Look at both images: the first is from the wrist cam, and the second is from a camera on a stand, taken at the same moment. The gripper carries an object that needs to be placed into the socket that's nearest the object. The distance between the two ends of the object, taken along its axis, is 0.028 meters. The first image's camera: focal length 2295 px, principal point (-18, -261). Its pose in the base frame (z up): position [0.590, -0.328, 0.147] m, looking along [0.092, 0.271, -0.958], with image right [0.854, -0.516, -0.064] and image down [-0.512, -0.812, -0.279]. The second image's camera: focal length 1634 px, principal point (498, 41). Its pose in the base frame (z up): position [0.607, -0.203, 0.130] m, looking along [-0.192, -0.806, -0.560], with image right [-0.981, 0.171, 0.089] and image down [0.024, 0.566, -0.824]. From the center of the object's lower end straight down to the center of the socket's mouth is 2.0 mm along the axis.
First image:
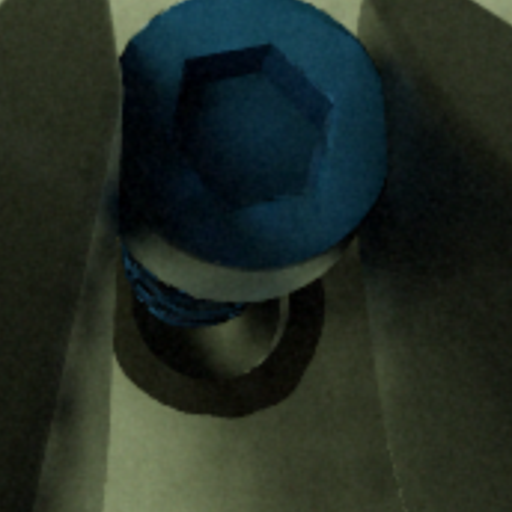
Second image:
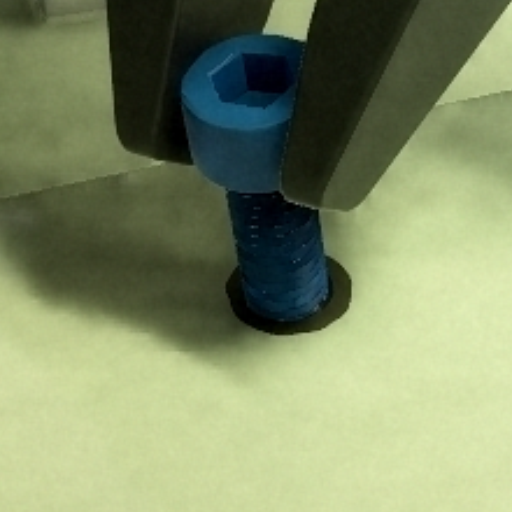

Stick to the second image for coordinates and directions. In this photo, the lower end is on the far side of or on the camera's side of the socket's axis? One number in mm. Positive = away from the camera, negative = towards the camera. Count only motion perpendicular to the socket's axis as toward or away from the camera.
-3
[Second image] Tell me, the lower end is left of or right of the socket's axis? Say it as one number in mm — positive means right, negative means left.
0
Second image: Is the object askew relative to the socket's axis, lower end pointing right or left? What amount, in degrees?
Right, 7 deg
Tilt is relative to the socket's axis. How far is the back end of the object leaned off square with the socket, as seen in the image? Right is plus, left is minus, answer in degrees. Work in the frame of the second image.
-7°
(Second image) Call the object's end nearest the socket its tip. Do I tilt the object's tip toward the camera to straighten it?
Yes.
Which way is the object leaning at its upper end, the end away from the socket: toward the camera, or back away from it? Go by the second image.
Toward the camera
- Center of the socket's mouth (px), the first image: (210, 298)
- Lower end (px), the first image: (194, 252)
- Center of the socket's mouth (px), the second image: (290, 289)
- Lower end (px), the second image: (287, 292)
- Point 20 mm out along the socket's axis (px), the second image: (293, 131)
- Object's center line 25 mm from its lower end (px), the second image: (257, 105)
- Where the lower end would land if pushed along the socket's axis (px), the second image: (286, 307)
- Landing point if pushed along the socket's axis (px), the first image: (193, 254)
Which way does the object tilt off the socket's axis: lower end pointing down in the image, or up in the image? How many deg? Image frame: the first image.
Down, 8 deg
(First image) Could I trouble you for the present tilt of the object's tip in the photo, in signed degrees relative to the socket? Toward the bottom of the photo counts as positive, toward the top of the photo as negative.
+8°
